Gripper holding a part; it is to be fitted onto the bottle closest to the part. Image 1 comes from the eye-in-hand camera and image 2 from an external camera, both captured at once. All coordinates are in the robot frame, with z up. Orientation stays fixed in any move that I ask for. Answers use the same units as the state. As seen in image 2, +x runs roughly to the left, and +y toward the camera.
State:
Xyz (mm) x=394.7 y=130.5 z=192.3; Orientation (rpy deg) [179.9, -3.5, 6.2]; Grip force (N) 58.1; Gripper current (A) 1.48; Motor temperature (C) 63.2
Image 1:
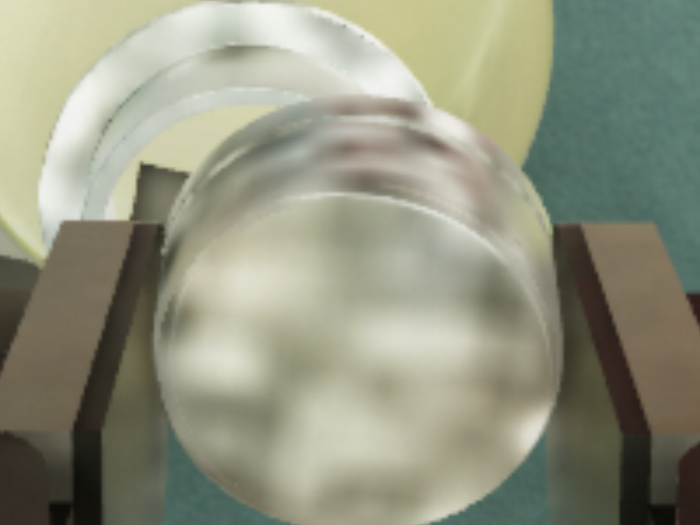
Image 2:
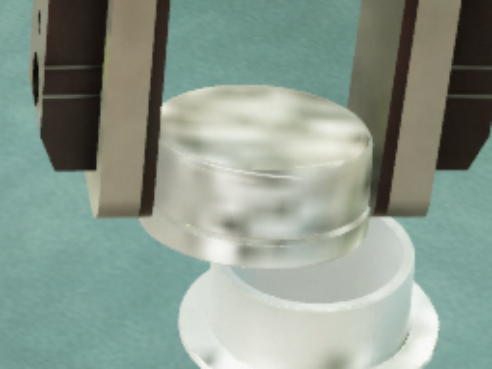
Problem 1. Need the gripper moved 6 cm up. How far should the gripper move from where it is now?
x=0.0 y=0.0 z=60.0
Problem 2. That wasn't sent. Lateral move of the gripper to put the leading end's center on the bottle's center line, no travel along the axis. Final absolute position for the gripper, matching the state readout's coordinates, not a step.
x=387.2 y=129.7 z=192.3
